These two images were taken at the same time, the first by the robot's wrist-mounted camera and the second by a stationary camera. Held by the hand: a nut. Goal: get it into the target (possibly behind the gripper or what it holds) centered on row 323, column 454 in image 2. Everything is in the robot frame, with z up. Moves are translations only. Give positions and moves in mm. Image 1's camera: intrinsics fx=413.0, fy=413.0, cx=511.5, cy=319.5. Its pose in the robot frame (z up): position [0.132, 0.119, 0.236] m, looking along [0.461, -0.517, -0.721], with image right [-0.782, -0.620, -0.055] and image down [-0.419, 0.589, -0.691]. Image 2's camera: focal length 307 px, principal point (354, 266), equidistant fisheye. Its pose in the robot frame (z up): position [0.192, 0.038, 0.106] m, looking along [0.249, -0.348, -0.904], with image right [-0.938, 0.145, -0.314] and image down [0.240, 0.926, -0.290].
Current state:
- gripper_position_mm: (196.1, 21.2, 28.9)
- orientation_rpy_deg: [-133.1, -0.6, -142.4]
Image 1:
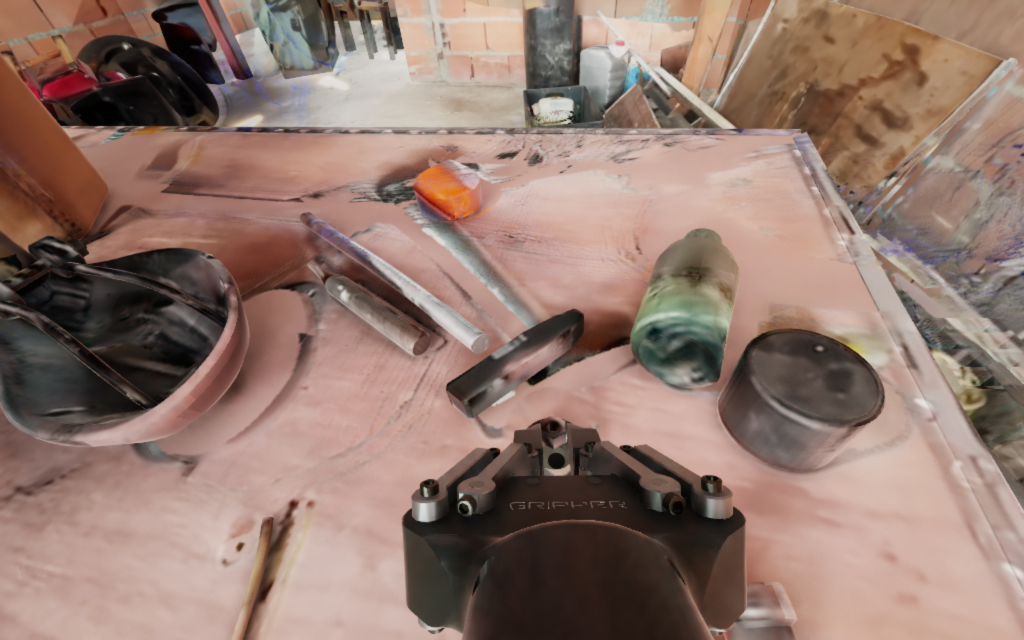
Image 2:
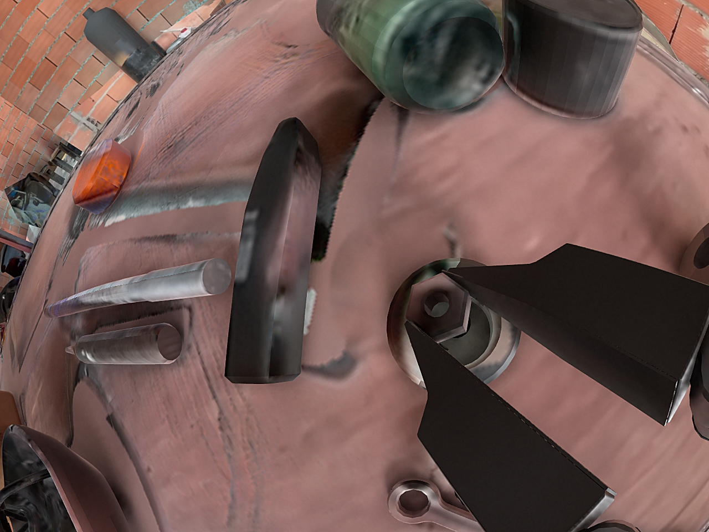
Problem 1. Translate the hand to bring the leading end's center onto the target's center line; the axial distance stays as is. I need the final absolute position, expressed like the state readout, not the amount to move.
(193.7, 24.0, 28.9)
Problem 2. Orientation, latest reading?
[-133.1, -0.6, -142.4]
